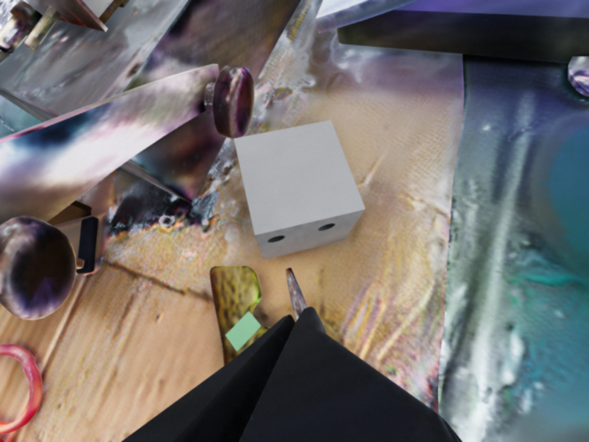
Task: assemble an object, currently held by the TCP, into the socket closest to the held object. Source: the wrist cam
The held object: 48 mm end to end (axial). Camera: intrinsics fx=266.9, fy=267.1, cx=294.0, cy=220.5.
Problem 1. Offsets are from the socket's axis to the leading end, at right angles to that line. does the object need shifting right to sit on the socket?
no
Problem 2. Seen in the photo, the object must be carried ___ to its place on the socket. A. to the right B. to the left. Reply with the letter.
B
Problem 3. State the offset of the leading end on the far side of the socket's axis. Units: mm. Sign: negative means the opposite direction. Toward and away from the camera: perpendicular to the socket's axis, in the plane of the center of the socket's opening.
-2.0
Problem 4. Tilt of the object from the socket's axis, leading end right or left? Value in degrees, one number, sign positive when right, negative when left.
-3
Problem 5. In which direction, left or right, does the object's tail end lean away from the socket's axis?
Right
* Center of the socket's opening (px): [276, 239]
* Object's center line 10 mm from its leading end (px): [295, 292]
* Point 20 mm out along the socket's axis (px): [287, 285]
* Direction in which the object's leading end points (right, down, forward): [-0.29, -0.83, 0.47]
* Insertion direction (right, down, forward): [-0.25, -0.90, 0.35]
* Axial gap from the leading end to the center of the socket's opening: 13.9 mm
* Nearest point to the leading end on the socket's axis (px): [284, 270]
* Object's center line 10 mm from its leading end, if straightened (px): [294, 293]
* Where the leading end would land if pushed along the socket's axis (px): [280, 236]
